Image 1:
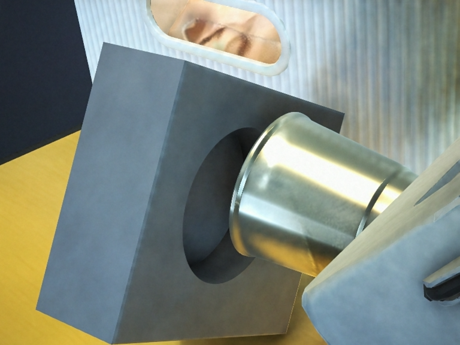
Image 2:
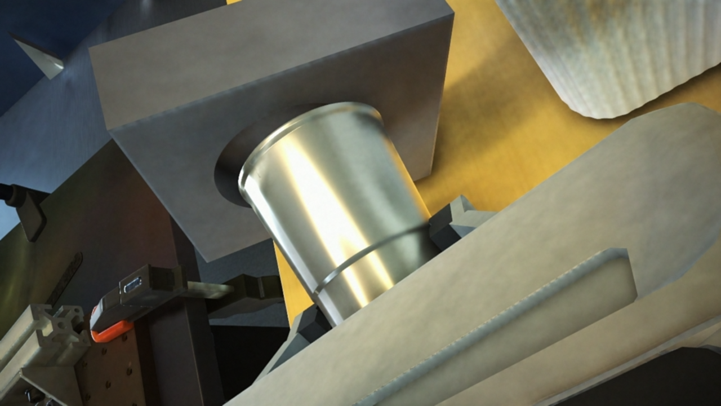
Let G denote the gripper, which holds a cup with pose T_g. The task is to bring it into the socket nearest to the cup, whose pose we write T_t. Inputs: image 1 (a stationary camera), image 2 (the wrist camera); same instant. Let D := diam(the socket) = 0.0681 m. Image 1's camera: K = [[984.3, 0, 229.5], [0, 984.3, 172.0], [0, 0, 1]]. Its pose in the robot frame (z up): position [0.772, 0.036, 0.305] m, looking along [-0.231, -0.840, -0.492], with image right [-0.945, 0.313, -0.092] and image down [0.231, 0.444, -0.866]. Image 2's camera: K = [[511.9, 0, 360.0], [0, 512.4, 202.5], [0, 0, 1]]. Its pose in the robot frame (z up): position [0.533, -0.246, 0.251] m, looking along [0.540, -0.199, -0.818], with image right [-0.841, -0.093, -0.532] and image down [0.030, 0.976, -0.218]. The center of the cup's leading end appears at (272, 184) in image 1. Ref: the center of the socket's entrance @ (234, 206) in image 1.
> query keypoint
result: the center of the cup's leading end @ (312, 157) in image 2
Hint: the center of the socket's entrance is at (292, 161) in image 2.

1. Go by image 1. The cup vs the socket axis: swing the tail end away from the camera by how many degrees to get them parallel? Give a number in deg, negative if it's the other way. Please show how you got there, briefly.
Leading end at (272, 184)
30 mm back along its center line: (334, 209)
If it were straight, that would be at (333, 202)
The difference has a component of 3.4 px further from the camera
At about 1.17 px/mm, that's 3.4 / 1.17 = 2.9 mm
Its tail end leans asin(2.9 / 30) = 6° that way, so its leading end points nearer to the camera
Final answer: -6
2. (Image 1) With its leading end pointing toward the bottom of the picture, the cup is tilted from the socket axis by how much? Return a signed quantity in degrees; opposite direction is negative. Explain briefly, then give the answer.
Leading end at (272, 184)
30 mm back along its center line: (334, 209)
If it were straight, that would be at (333, 202)
The difference has a component of 6.5 px toward the bottom of the picture
At about 2.48 px/mm, that's 6.5 / 2.48 = 2.6 mm
Its tail end leans asin(2.6 / 30) = 5° that way, so its leading end points toward the top of the picture
Final answer: -5
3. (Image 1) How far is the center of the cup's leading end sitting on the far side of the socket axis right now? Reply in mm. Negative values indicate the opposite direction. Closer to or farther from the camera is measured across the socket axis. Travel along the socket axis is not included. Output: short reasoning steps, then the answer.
Image 1: leading end at (272, 184), socket at (234, 206)
Image 2: leading end at (312, 157), socket at (292, 161)
Let g be the gap along the axis, d the offset away from image 1's camera, and s the offset downward in image 1
s ≈ -13.6 mm
In image 1 it looks 12.3 mm out along the axis: 0.83 g + 0.55 d + 0.01 s = 12.3
In image 2 it looks 8.0 mm across the axis (right is positive): 0.99 d - 0.17 s = 8.0
Solving: g = 11.2 mm, d = 5.7 mm
Final answer: 5.7
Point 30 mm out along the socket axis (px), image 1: (293, 225)
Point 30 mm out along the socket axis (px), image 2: (317, 216)
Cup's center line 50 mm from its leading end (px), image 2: (373, 261)
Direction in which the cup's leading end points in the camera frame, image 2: [-0.48, -0.80, 0.37]
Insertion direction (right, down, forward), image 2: [-0.40, -0.79, 0.47]
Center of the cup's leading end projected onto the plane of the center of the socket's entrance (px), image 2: (303, 137)
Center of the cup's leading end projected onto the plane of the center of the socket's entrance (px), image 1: (251, 177)
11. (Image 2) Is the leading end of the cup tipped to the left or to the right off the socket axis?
Left
